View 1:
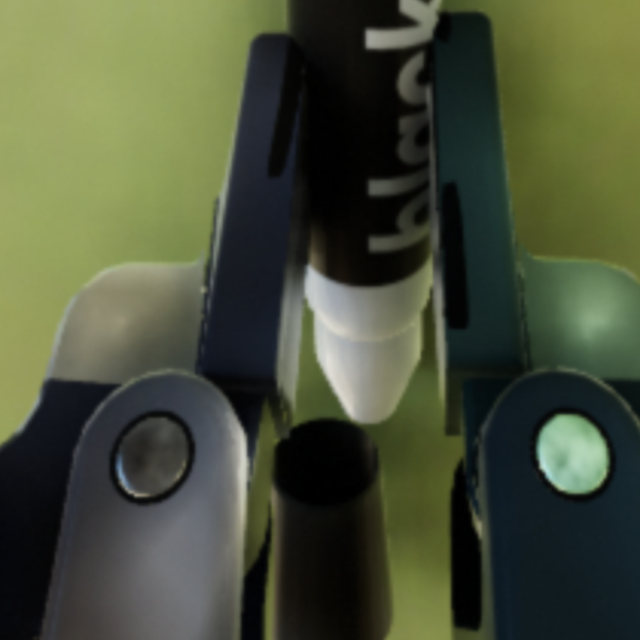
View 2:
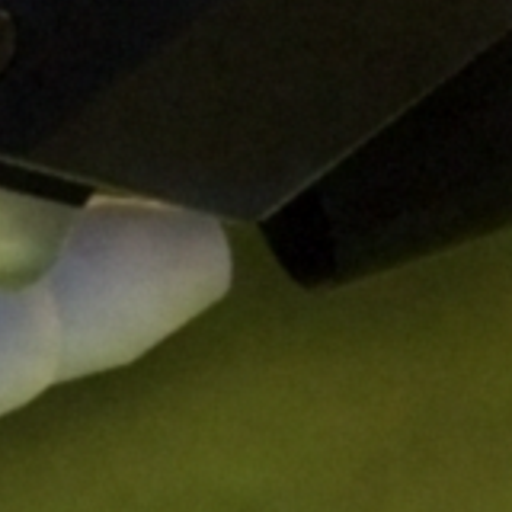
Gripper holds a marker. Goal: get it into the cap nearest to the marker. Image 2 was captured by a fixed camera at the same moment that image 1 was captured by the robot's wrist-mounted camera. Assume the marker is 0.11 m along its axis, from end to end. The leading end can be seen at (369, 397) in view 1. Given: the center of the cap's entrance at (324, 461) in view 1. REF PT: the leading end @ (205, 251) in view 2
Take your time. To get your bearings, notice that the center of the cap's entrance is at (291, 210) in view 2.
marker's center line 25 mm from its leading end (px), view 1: (367, 258)
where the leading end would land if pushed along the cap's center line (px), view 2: (258, 228)
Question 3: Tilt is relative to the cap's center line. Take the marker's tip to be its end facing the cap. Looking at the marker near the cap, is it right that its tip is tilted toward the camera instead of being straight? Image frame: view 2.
No
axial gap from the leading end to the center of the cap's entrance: 0.0051 m
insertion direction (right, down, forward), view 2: [0.86, -0.40, 0.30]
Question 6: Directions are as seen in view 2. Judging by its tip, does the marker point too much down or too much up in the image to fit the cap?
down
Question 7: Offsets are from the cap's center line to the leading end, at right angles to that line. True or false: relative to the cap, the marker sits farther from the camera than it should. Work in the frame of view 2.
True
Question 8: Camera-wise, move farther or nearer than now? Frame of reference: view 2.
Nearer
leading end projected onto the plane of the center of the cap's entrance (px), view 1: (369, 429)
